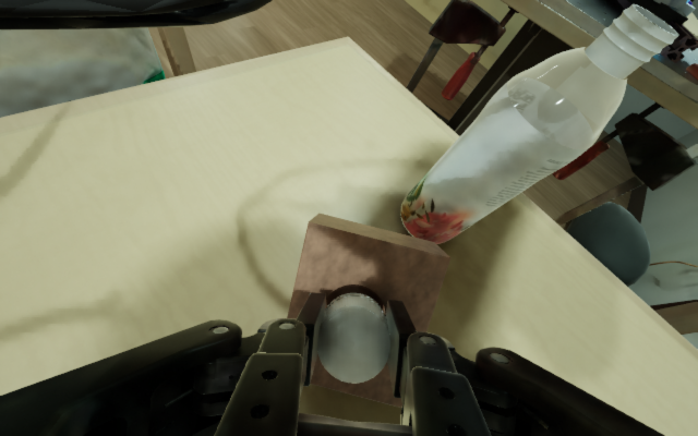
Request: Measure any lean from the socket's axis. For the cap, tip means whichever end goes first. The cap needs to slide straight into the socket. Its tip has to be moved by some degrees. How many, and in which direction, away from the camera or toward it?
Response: 17 degrees, toward the camera.
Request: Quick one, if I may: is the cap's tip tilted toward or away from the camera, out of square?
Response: Away
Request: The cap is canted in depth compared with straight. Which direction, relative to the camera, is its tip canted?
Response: Away from the camera
